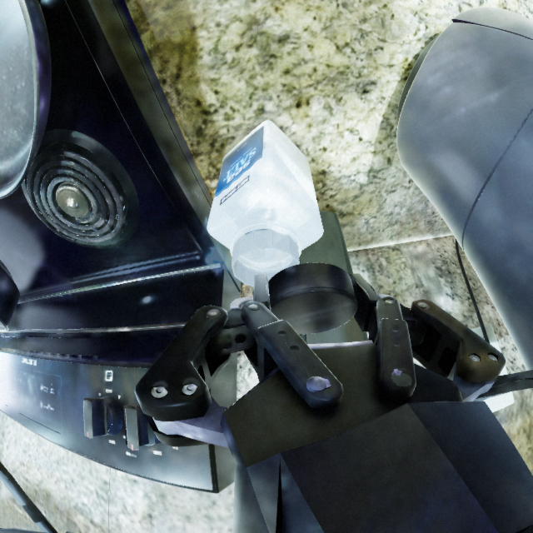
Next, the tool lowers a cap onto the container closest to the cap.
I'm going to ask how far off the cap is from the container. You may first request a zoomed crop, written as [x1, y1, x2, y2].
[190, 170, 460, 440]
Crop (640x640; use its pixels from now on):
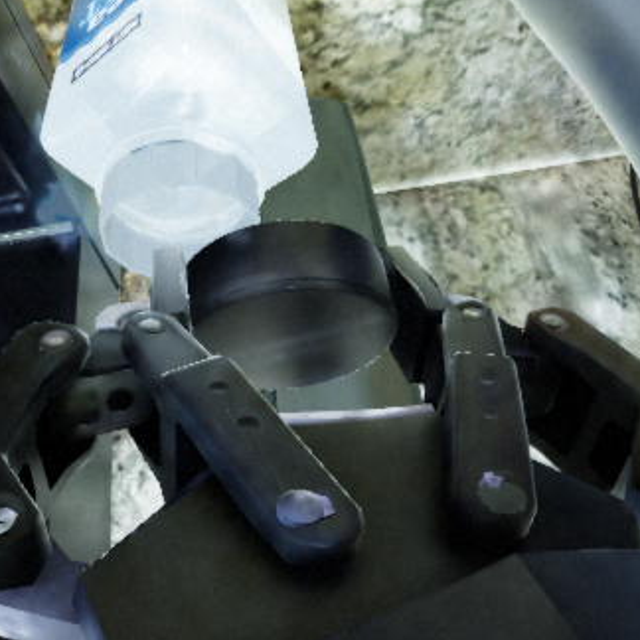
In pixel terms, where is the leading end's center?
(282, 283)
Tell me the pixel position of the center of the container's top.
(180, 236)
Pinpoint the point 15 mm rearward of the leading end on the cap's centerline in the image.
(288, 333)
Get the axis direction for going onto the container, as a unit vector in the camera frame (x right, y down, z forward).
[-0.01, -0.78, 0.62]
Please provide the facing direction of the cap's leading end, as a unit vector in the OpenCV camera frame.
[-0.01, -0.79, 0.61]
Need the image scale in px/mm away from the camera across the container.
2.0
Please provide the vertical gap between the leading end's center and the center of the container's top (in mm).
25.5 mm
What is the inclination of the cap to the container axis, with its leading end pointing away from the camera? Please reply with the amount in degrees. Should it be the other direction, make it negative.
0
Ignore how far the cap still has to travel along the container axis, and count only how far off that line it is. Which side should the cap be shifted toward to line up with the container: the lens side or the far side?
the far side
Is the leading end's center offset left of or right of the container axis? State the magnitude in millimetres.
right, 28.0 mm
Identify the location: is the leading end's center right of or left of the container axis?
right
